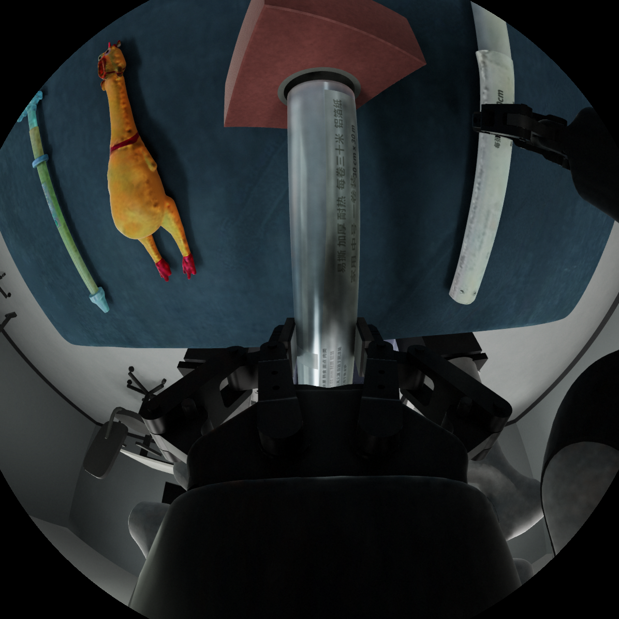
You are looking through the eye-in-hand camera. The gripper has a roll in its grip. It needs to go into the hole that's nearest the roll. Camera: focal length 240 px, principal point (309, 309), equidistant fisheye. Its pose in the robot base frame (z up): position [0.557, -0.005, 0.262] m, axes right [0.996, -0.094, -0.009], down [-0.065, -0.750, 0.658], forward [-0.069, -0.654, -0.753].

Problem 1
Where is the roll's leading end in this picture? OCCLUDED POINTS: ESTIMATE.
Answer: (320, 94)

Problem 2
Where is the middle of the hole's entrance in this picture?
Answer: (319, 91)

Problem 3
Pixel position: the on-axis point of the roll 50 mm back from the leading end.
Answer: (323, 169)

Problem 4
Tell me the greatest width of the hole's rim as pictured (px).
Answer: 71 px

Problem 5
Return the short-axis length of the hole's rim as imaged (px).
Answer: 37 px

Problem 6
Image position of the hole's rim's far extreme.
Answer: (321, 108)

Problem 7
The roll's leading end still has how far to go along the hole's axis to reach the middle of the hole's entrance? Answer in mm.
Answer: 3.9 mm

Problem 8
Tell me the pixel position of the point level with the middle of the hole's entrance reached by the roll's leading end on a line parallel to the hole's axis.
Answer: (320, 89)

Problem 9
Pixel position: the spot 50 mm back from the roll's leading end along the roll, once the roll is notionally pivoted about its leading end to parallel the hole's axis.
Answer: (329, 167)

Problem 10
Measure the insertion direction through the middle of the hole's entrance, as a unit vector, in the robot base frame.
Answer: [0.00, 0.90, -0.44]

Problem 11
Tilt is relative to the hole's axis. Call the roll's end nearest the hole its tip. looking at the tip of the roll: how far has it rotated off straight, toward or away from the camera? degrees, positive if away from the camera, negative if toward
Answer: -6°

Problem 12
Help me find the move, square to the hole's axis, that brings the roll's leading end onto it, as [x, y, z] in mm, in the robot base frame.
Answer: [-0.4, -1.2, -2.3]

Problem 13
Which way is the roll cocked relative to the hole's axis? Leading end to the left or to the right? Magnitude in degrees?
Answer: right, 4 deg

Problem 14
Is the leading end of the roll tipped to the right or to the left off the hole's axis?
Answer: right

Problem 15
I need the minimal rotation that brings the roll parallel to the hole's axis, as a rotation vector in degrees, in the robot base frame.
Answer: [-6, 2, 3]

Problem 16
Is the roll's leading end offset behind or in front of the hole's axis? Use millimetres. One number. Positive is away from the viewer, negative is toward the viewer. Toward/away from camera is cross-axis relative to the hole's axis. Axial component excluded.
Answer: -2.6
